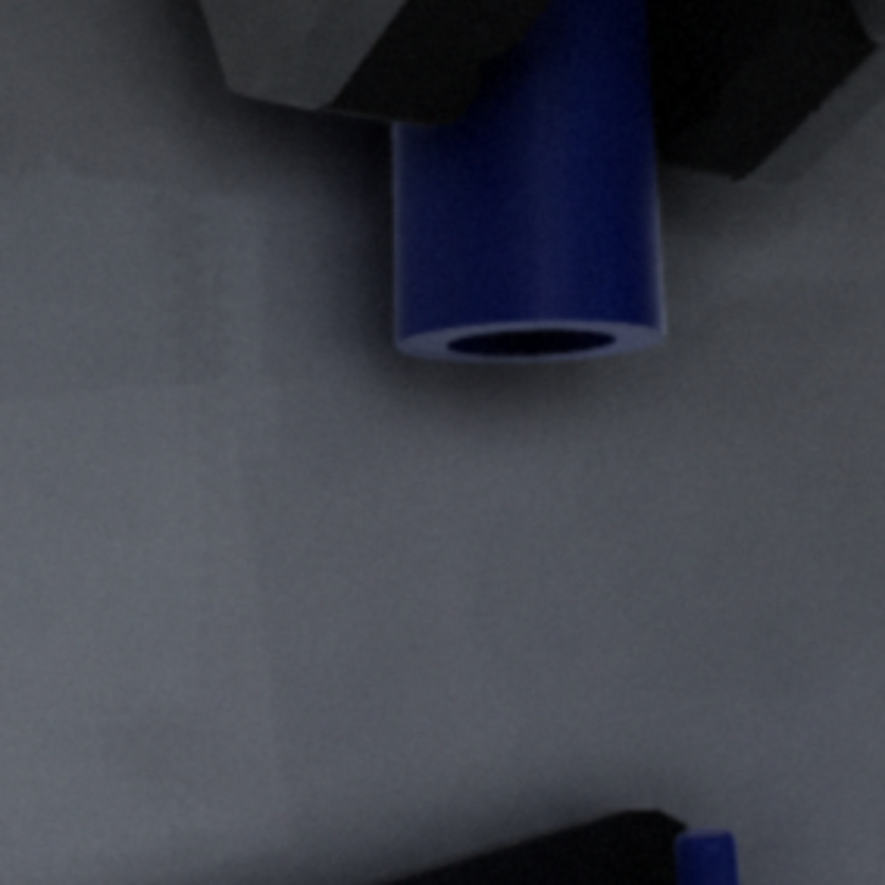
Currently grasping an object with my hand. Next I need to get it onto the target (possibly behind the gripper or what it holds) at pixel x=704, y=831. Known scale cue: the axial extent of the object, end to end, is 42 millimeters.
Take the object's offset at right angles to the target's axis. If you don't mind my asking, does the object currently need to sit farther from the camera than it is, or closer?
closer

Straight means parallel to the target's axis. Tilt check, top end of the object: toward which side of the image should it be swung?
Left

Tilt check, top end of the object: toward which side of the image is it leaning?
Right

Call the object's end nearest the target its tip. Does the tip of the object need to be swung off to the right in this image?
Yes.

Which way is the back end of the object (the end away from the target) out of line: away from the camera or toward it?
Away from the camera

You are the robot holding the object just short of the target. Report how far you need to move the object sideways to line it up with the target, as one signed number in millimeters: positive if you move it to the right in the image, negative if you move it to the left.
+8 mm
